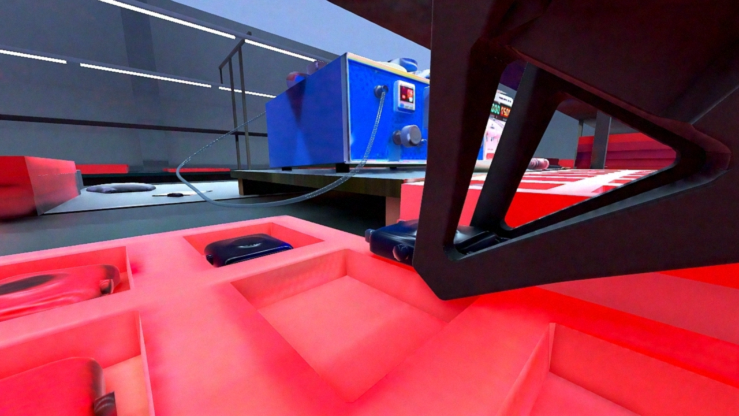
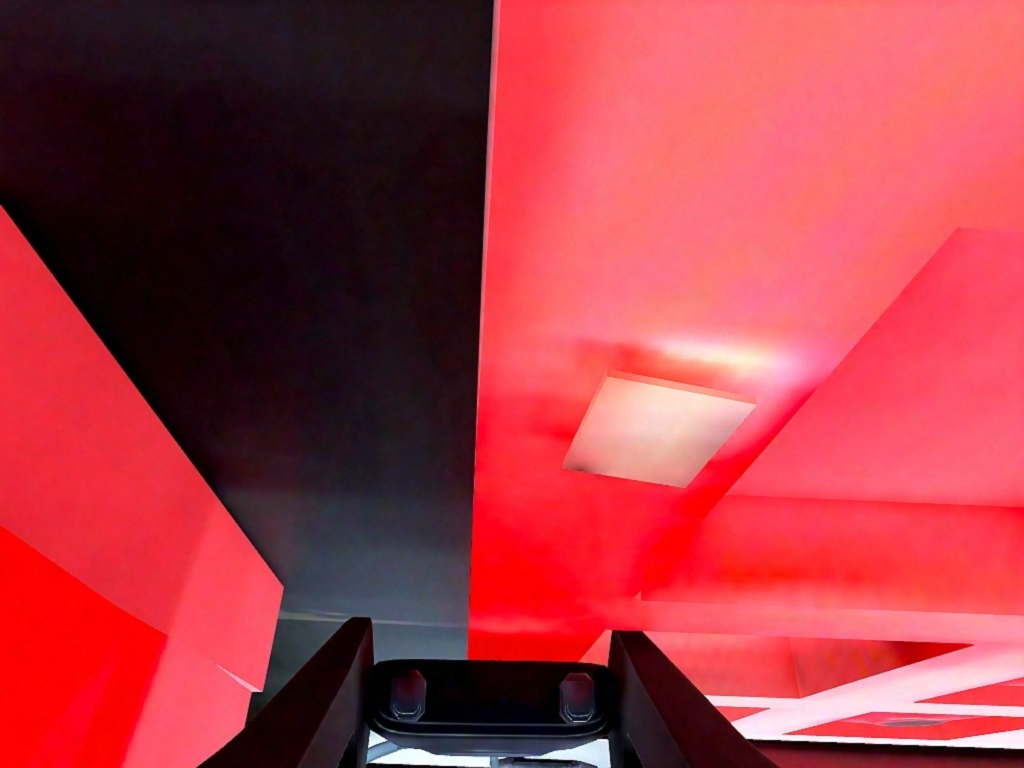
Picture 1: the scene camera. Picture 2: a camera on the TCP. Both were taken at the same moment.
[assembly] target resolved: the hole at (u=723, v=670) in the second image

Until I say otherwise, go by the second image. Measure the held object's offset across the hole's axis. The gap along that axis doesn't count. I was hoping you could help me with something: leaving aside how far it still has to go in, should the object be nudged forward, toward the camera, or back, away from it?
back

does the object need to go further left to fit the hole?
no

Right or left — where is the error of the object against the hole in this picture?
Left
